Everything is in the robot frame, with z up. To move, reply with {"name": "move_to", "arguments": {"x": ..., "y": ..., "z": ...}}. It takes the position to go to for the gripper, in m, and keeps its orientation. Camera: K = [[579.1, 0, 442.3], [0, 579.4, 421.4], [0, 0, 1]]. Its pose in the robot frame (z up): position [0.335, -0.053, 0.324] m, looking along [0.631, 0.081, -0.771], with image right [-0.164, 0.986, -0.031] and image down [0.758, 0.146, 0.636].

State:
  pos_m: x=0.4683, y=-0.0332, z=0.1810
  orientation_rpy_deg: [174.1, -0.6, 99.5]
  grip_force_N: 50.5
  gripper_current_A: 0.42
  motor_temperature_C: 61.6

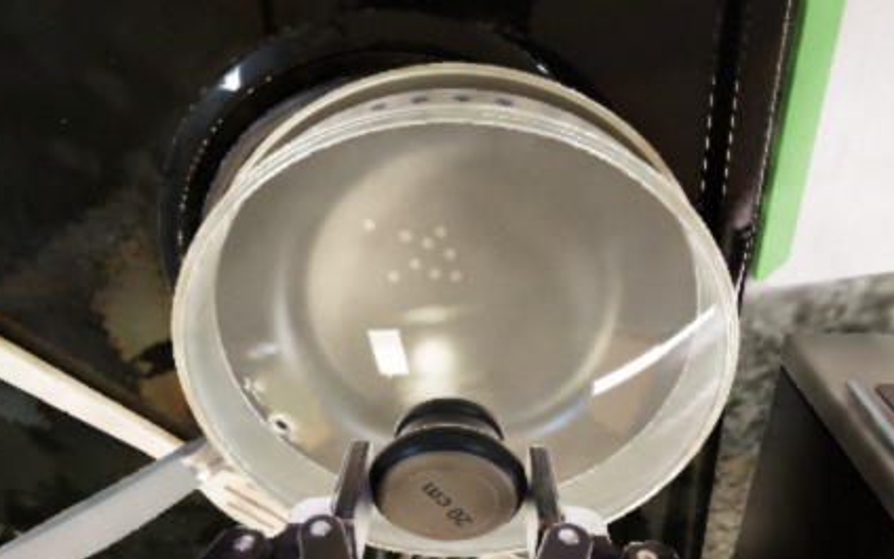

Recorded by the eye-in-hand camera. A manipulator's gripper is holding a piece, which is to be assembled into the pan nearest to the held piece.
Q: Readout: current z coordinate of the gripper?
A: 0.1810 m

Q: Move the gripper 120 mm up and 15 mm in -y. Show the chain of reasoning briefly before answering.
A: Now at x=0.4683, y=-0.0332, z=0.1810
Move by x=0.0000, y=-0.0150, z=0.1200
x: 0.4683 + 0.0000 = 0.4683
y: -0.0332 - 0.0150 = -0.0482
z: 0.1810 + 0.1200 = 0.3010
=> {"name": "move_to", "arguments": {"x": 0.4683, "y": -0.0482, "z": 0.3010}}

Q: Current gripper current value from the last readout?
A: 0.42 A

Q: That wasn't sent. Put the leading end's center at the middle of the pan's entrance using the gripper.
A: {"name": "move_to", "arguments": {"x": 0.4718, "y": -0.0328, "z": 0.1724}}
